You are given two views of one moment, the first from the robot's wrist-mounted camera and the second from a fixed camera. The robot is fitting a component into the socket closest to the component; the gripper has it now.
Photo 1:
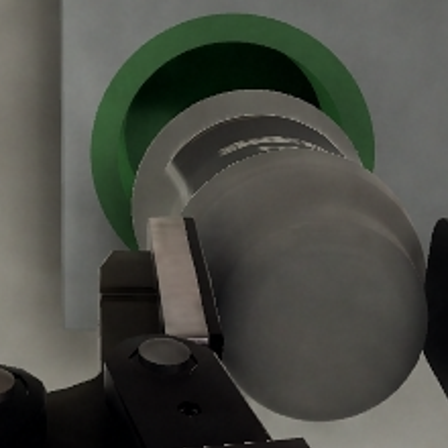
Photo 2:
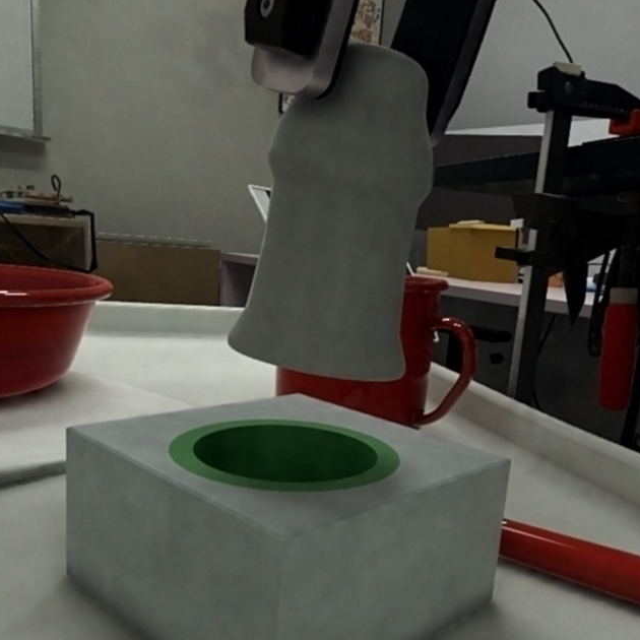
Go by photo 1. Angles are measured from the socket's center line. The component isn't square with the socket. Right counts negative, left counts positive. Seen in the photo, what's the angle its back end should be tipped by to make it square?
5°
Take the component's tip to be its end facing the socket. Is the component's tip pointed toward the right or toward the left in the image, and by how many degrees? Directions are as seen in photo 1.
Toward the left, 5°
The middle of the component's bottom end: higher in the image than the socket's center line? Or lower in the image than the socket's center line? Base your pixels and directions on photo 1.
lower
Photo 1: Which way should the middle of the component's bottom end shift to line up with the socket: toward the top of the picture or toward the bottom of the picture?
up
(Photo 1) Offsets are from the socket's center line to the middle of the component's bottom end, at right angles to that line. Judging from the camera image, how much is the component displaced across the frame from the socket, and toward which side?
2.3 mm toward the right
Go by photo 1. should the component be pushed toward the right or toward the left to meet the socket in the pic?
toward the left
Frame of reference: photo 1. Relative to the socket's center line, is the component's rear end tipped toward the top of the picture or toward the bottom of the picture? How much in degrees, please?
3 degrees down
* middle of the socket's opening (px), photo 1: (230, 154)
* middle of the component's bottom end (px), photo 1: (248, 204)
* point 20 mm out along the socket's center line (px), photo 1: (235, 168)
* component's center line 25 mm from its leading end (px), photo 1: (269, 239)
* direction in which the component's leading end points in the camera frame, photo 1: [0.03, -0.20, 0.98]
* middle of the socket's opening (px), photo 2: (286, 449)
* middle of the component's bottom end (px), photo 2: (316, 359)
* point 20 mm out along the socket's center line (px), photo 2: (291, 374)
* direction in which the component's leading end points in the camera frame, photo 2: [-0.19, 0.96, 0.19]
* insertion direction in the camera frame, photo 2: [-0.09, 0.97, 0.21]
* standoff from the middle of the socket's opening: 24.9 mm
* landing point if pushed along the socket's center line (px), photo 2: (309, 454)
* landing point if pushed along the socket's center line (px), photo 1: (240, 183)
